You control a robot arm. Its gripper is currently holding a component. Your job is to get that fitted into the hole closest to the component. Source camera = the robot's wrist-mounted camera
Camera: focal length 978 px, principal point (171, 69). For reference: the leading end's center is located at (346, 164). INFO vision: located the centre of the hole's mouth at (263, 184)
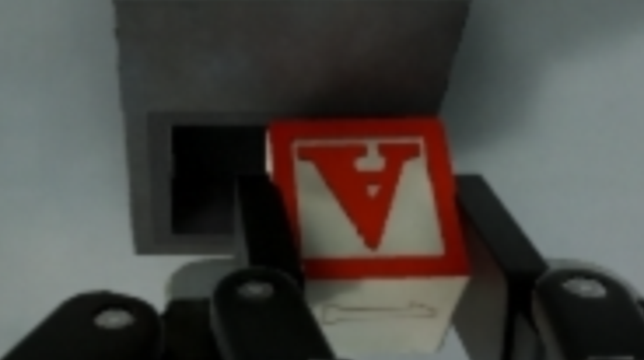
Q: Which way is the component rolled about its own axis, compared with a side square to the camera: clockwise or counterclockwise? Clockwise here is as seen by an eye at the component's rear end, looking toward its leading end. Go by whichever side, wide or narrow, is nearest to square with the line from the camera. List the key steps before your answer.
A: Across its leading end, its midline runs from (265, 167) to (428, 162)
Square to the camera, that would run from (265, 173) to (429, 155)
So it's rolled about 9° clockwise
=> Clockwise
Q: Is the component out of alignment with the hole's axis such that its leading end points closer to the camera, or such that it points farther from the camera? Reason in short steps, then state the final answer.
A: If it were straight, the component would be seen about 54° from end-on
It's seen about 58° from end-on
Its rear end leans 58 - 54 = 4° farther from the camera, so its leading end points closer to the camera
=> Closer
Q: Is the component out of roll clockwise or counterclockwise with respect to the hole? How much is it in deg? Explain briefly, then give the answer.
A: Across its leading end, its midline runs from (265, 167) to (428, 162)
Matched to the hole, that would run from (265, 165) to (428, 164)
So it's rolled about 2° counterclockwise
=> Counterclockwise, 2°
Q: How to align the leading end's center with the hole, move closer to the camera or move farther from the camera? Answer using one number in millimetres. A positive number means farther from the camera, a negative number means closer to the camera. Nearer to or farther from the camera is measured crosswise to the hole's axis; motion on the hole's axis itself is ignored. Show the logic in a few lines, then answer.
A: Leading end at (346, 164), hole at (263, 184)
Gap along the axis ≈ 1.6 mm
Pushed straight in, it lands at (345, 158)
Its miss has a component of 18.9 px closer to the camera
Scale that way ≈ 3.16 px/mm
Offset = 18.9 / 3.16 = 6.0 mm
=> 6.0
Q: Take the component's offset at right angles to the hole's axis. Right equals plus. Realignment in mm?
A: -15.8 mm
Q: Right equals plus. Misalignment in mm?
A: 15.8 mm
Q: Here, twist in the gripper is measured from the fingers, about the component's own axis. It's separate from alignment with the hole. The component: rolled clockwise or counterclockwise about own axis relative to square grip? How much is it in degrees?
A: Counterclockwise, 2°
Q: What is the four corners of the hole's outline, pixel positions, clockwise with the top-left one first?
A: (169, 125), (368, 124), (345, 235), (172, 235)
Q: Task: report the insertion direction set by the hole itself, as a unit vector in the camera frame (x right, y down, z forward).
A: [0.01, -0.74, 0.68]
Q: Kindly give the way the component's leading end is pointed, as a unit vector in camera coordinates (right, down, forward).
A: [0.00, -0.79, 0.62]
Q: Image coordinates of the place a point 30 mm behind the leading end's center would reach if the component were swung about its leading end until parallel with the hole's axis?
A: (367, 311)
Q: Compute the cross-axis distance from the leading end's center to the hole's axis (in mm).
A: 16.9 mm
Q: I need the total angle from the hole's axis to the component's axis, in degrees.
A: 5°
